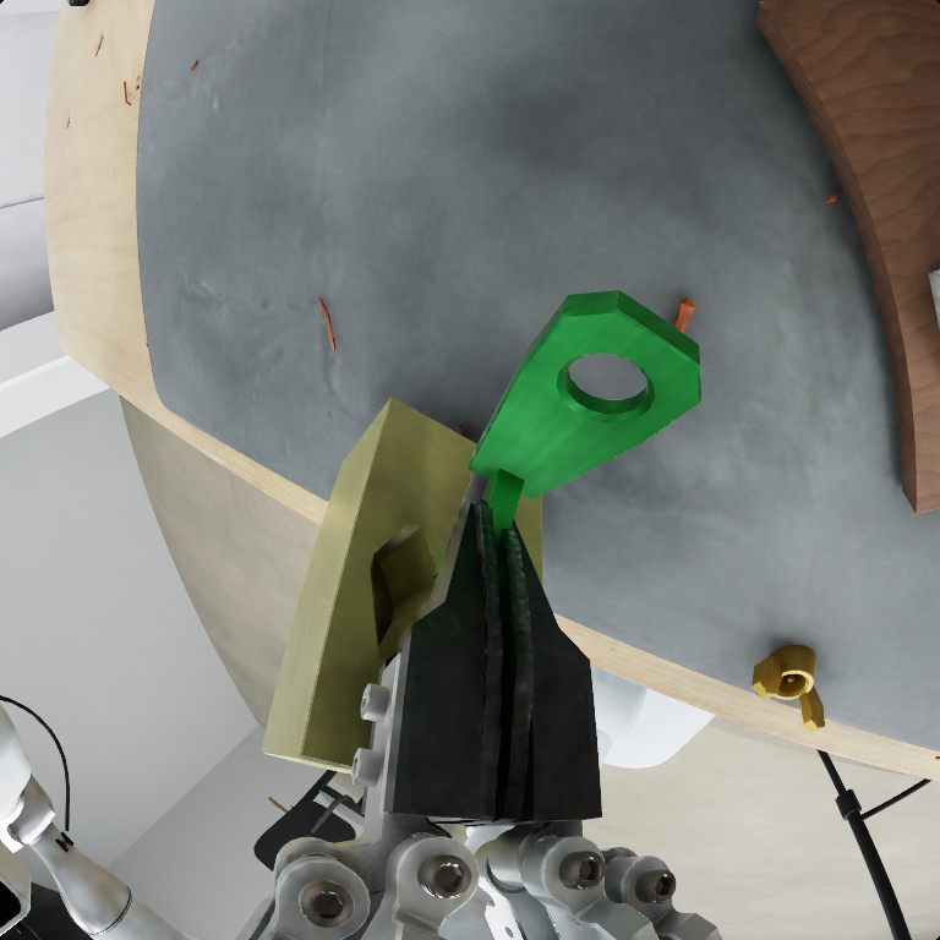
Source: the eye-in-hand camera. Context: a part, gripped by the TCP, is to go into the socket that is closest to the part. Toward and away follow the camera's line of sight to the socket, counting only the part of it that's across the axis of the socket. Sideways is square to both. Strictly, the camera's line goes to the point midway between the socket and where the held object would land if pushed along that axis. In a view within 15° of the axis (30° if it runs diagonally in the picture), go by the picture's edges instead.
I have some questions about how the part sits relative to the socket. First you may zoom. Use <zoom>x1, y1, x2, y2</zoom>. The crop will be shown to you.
<zoom>320, 230, 820, 730</zoom>
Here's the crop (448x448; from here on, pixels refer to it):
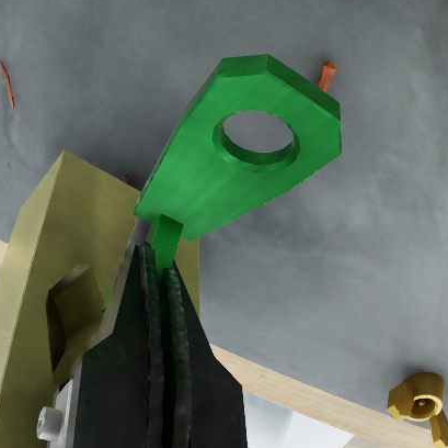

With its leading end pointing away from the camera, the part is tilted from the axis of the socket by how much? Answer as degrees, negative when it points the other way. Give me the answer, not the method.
19

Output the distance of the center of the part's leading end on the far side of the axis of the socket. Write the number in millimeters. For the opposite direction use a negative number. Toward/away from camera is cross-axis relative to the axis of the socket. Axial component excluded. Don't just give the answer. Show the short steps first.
Leading end at (132, 257), socket at (76, 321)
Gap along the axis ≈ 10.6 mm
Pushed straight in, it lands at (111, 272)
Its miss has a component of 57.4 px away from the camera
Scale that way ≈ 2.77 px/mm
Offset = 57.4 / 2.77 = 20.7 mm
Final answer: 20.7
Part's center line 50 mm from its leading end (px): (226, 174)
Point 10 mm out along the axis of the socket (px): (94, 308)
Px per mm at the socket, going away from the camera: 3.1
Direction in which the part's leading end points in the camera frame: [-0.34, 0.38, 0.86]
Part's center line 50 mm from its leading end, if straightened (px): (267, 151)
